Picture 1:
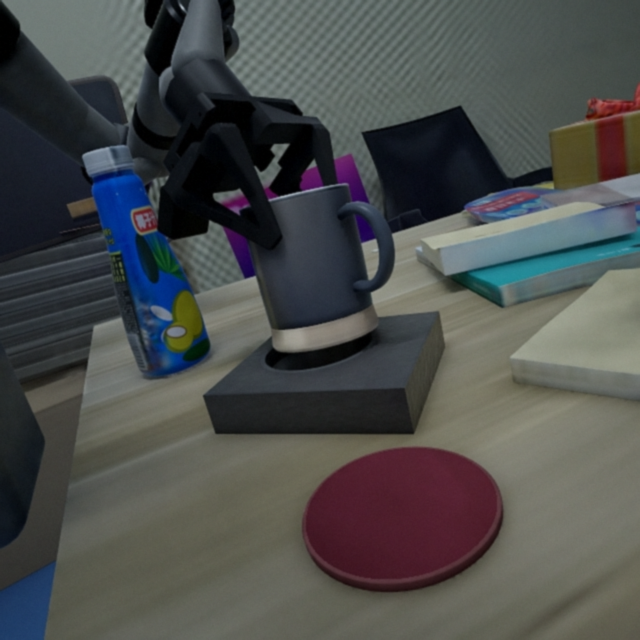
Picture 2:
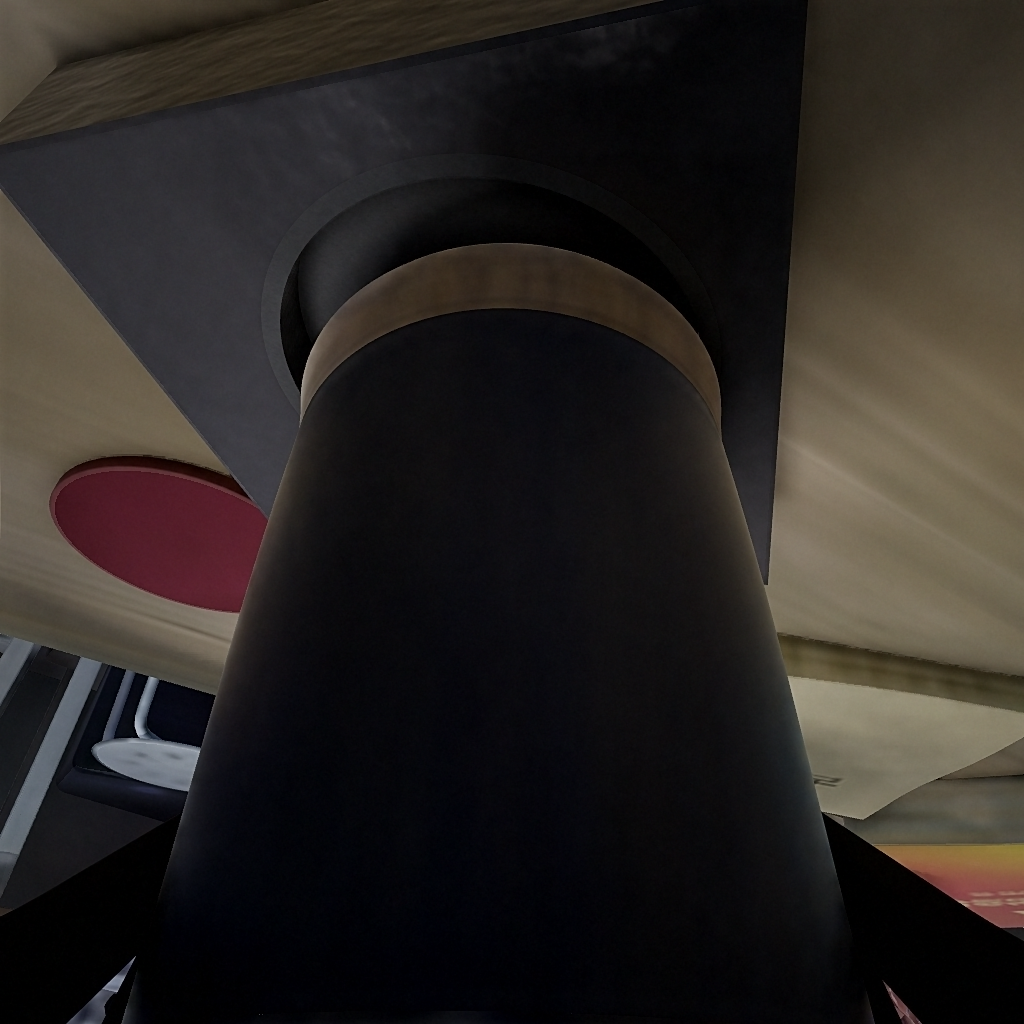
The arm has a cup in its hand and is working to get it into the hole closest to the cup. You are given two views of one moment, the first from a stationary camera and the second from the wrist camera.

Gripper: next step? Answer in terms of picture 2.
Swing the cup's rear end 4 deg left and 5 deg away from the camera, pivoting on its leading end. Shift the cup 6 mm left and 6 mm toward the camera. Then slide it straight in.

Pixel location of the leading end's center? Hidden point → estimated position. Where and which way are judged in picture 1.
[326, 335]

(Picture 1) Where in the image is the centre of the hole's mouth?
[318, 346]

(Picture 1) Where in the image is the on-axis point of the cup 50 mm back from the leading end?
[310, 272]

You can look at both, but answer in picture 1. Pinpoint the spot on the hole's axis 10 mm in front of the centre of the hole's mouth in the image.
[315, 334]

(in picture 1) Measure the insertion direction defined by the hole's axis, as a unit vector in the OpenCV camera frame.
[0.23, 0.93, 0.29]

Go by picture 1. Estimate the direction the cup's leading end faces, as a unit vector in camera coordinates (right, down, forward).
[0.24, 0.95, 0.18]

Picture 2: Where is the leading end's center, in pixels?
[511, 426]

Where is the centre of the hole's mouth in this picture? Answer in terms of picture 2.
[489, 378]

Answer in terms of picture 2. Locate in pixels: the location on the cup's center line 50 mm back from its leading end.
[506, 643]

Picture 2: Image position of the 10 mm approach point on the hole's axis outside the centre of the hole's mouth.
[483, 414]

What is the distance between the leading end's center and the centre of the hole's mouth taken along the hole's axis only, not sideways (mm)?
7 mm

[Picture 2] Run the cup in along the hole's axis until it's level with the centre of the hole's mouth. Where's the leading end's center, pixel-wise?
[514, 402]

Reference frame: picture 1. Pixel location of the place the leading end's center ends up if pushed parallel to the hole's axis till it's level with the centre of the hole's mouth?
[328, 343]

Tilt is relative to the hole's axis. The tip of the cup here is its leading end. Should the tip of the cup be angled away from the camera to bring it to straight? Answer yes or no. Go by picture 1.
yes
